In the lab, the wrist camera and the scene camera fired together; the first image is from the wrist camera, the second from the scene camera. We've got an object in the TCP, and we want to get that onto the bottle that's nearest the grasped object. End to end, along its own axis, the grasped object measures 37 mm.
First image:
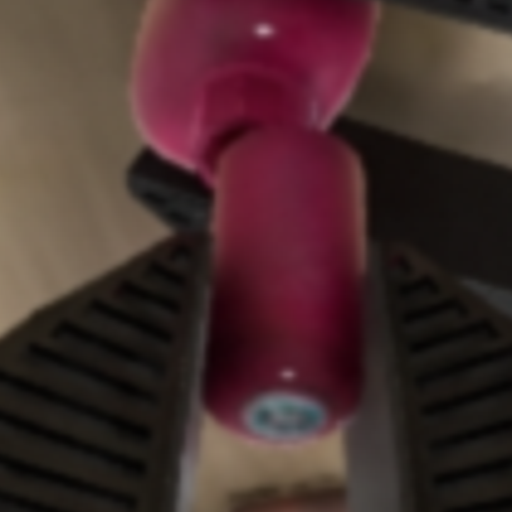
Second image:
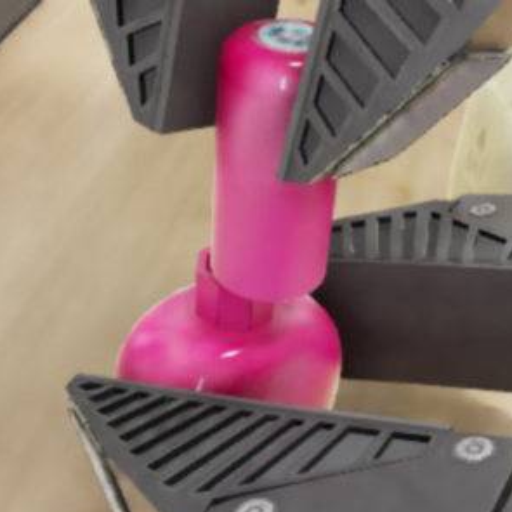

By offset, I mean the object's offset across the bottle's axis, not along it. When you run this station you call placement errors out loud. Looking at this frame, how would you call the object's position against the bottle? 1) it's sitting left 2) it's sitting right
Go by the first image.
2

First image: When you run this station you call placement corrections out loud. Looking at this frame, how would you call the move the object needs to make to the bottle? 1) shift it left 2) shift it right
1

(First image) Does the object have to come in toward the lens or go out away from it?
in
